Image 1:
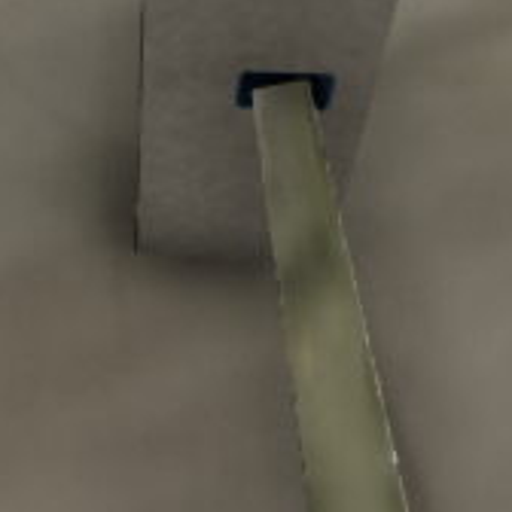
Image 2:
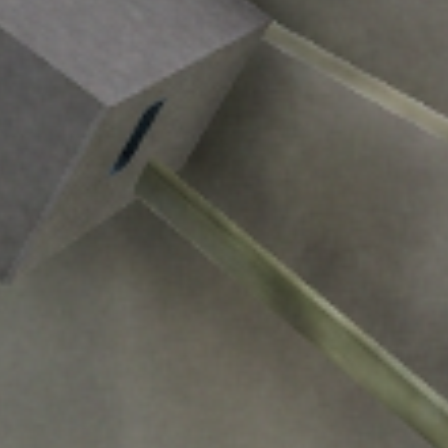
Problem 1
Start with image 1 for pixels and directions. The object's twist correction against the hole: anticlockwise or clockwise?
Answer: The twist correction is clockwise.
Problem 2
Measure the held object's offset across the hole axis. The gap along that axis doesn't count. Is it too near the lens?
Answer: Yes
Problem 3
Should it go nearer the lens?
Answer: No
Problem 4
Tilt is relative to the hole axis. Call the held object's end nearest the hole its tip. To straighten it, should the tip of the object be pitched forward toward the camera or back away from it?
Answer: The tip should be pitched forward toward the camera.
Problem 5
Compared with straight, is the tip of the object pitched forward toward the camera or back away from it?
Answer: The tip is pitched back away from the camera.
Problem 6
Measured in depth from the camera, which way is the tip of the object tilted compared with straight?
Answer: Away from the camera
